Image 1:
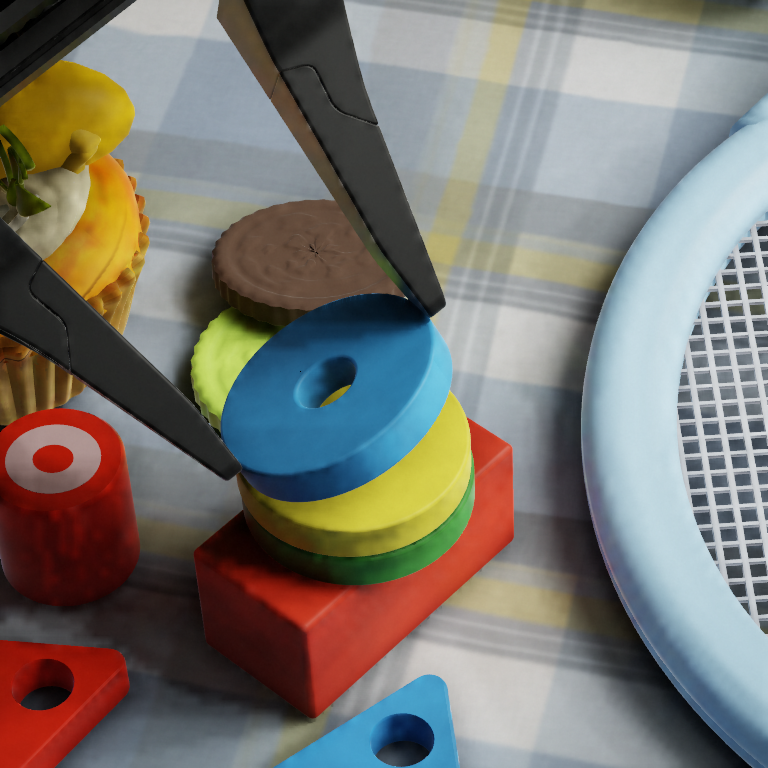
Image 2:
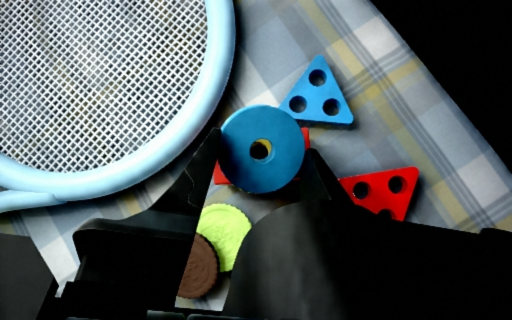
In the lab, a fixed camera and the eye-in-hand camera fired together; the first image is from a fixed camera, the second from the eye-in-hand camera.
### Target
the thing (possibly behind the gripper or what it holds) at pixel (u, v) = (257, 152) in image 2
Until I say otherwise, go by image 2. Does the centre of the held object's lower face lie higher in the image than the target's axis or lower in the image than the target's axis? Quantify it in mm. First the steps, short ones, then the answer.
Leading end at (259, 147), target at (257, 152)
Gap along the axis ≈ 10.5 mm
Pushed straight on, it lands at (261, 150)
Its miss has a component of 2.2 px up in the image
Scale that way ≈ 1.83 px/mm
Offset = 2.2 / 1.83 = 1.2 mm
Answer: 1.2 mm higher

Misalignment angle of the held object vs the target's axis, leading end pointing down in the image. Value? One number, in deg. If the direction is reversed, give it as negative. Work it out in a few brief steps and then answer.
Leading end at (259, 147)
10 mm back along its center line: (263, 152)
If it were straight, that would be at (257, 145)
The difference has a component of 7.1 px down in the image
At about 2.07 px/mm, that's 7.1 / 2.07 = 3.4 mm
Its upper end leans asin(3.4 / 10) = 20° that way, so its leading end points up in the image
Answer: -20
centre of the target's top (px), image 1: (351, 439)
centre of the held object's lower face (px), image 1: (345, 410)
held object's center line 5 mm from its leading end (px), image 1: (332, 392)
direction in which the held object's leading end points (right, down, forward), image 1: [0.46, 0.65, 0.60]
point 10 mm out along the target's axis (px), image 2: (255, 150)
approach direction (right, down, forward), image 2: [0.10, 0.10, 0.99]
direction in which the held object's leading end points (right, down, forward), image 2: [-0.16, -0.25, 0.96]
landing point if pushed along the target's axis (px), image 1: (348, 448)

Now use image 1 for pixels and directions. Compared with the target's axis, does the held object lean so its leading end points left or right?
right

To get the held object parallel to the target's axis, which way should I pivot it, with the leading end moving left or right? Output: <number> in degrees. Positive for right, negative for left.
-25
